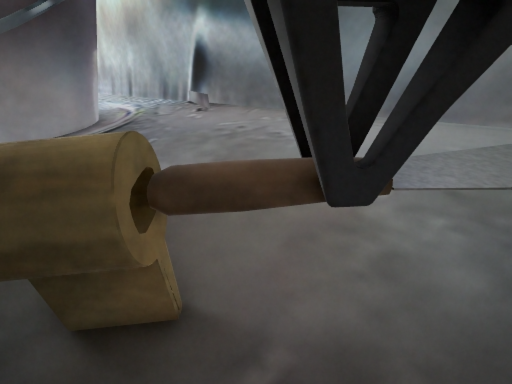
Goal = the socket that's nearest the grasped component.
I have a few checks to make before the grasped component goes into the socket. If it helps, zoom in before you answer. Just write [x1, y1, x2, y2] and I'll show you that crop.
[120, 50, 410, 340]
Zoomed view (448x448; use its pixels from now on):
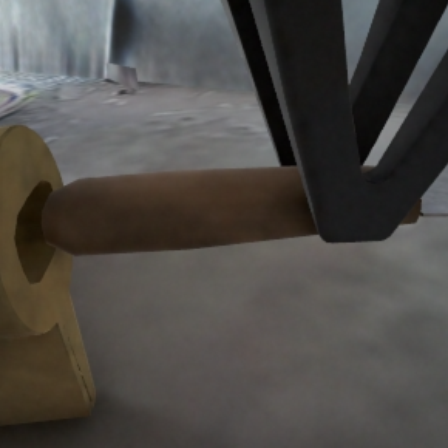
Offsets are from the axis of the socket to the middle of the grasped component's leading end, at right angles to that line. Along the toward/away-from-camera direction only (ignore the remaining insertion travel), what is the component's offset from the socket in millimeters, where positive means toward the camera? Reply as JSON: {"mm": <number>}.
{"mm": -1.6}
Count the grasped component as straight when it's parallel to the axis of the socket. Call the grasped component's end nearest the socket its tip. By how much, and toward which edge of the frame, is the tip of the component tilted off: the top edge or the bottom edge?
1.7° toward the top edge
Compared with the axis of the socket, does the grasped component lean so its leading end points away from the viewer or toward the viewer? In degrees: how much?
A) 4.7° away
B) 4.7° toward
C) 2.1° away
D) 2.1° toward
B
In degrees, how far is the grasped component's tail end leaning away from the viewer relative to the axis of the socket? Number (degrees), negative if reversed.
4.7
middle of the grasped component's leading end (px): (50, 217)
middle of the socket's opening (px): (40, 228)
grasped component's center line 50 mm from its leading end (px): (276, 201)
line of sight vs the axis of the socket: 69.8°
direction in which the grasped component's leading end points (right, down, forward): [-0.99, 0.07, -0.11]
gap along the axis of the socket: 1.6 mm
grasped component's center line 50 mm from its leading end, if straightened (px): (280, 194)
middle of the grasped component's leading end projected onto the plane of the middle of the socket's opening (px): (42, 217)
